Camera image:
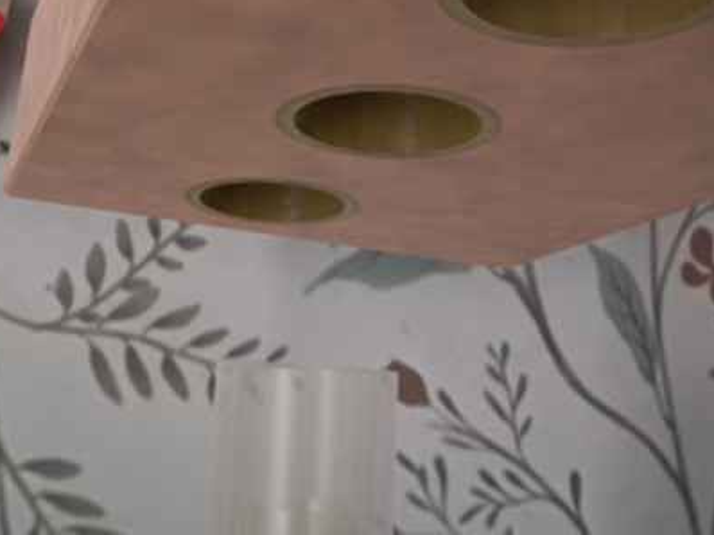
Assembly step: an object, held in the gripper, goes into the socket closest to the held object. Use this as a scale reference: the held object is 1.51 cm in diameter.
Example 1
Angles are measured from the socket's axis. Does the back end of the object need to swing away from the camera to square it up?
No

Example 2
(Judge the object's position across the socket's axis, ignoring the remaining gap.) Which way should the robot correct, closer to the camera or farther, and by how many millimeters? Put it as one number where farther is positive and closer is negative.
+6 mm

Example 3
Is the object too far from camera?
No

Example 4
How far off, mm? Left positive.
6 mm

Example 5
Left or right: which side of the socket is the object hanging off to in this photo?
left
